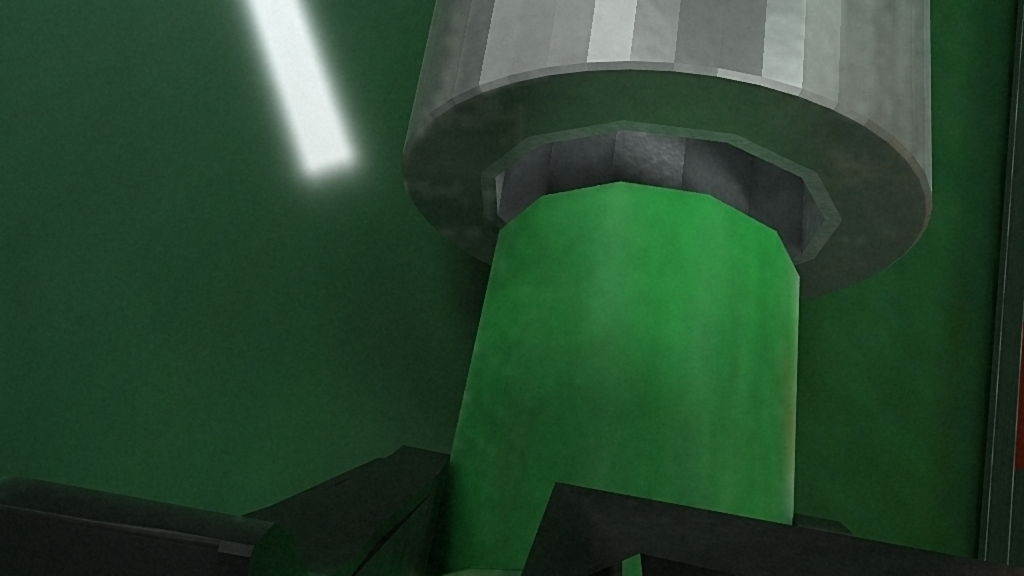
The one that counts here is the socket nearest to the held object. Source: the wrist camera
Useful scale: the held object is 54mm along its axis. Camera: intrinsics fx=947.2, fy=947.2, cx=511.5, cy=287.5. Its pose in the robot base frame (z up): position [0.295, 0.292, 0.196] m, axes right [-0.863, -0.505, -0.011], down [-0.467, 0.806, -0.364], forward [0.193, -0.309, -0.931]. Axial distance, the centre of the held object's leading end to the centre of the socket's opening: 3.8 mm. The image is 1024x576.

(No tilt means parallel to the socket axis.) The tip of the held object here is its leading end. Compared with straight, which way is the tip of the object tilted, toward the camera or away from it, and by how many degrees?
Away from the camera, 9°
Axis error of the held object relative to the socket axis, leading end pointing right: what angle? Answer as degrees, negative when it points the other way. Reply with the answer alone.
1
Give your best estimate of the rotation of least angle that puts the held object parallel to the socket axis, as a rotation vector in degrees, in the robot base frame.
[-8, -3, 1]
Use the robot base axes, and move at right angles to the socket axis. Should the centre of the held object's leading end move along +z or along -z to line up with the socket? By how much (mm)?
+z, 12.1 mm
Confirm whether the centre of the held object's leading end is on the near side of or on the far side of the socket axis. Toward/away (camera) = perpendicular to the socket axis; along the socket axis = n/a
far side
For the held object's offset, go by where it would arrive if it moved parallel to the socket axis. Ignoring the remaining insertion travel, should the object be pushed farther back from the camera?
No.
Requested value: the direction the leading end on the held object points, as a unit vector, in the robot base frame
[0.34, -0.93, -0.15]
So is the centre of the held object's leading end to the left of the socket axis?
yes
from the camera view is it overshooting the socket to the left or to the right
to the left
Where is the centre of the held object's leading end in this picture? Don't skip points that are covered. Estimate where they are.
(642, 272)
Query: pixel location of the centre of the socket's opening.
(652, 217)
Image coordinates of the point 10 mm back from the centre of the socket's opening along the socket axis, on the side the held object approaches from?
(646, 279)
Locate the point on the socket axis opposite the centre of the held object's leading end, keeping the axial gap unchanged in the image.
(650, 240)
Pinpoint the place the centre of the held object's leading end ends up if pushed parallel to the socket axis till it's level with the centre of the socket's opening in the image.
(644, 250)
